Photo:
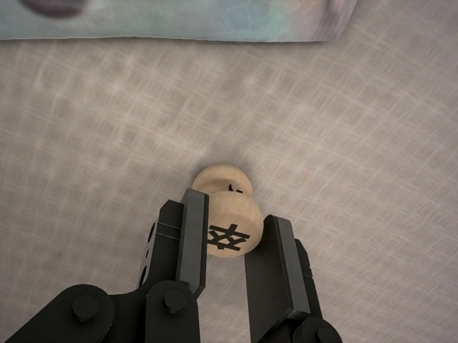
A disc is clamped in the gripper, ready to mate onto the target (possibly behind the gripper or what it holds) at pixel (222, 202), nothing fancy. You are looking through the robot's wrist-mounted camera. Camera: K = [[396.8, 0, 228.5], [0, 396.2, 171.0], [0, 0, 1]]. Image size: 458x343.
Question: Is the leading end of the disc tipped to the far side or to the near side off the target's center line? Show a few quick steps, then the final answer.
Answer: If it were straight, the disc would be seen about 38° from end-on
It's seen about 47° from end-on
Its rear end leans 47 - 38 = 9° to the far side, so its leading end points to the near side
So: Near side
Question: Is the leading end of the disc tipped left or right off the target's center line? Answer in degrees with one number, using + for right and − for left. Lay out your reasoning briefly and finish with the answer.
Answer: Leading end at [227, 213]
10 mm back along its center line: [226, 235]
If it were straight, that would be at [229, 231]
The difference has a component of 3.1 px left
At about 3.04 px/mm, that's 3.1 / 3.04 = 1.0 mm
Its rear end leans asin(1.0 / 10) = 6° that way, so its leading end points right
So: 6
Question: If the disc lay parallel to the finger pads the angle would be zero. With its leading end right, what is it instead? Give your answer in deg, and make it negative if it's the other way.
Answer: 0
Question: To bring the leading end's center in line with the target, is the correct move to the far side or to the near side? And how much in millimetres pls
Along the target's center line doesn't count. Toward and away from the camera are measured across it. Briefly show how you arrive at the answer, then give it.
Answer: Leading end at [227, 213], target at [222, 202]
Gap along the axis ≈ 16.0 mm
Pushed straight on, it lands at [223, 187]
Its miss has a component of 14.5 px to the near side
Scale that way ≈ 2.1 px/mm
Offset = 14.5 / 2.1 = 6.9 mm
So: 6.9 mm to the far side
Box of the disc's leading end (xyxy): [193, 188, 260, 234]
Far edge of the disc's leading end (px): [230, 234]
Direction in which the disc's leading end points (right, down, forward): [0.00, -0.66, 0.75]
